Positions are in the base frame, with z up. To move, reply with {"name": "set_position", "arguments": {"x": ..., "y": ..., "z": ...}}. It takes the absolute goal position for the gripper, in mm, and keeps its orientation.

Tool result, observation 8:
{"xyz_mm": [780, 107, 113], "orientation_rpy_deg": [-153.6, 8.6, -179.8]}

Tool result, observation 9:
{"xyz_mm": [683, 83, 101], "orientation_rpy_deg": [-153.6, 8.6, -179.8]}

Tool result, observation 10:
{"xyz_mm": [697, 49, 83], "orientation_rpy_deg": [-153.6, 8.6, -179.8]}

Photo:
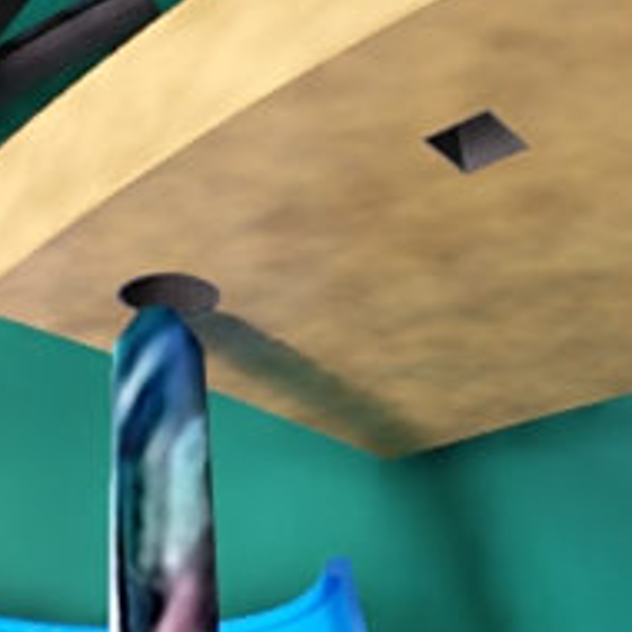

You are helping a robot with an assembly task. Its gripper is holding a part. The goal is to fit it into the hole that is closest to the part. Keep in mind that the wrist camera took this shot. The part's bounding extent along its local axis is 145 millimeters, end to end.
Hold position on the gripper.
{"name": "set_position", "arguments": {"x": 697, "y": 49, "z": 83}}
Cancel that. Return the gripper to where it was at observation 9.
{"name": "set_position", "arguments": {"x": 683, "y": 83, "z": 101}}
